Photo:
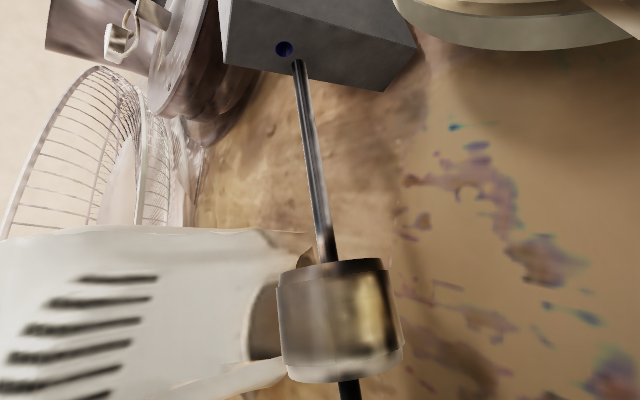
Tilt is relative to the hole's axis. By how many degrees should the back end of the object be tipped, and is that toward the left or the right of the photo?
3°, toward the right.

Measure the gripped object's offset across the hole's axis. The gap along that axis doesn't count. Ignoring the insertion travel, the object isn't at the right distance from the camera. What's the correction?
Bring it closer to the camera.

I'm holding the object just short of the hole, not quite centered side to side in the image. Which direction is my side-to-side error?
Rightward.
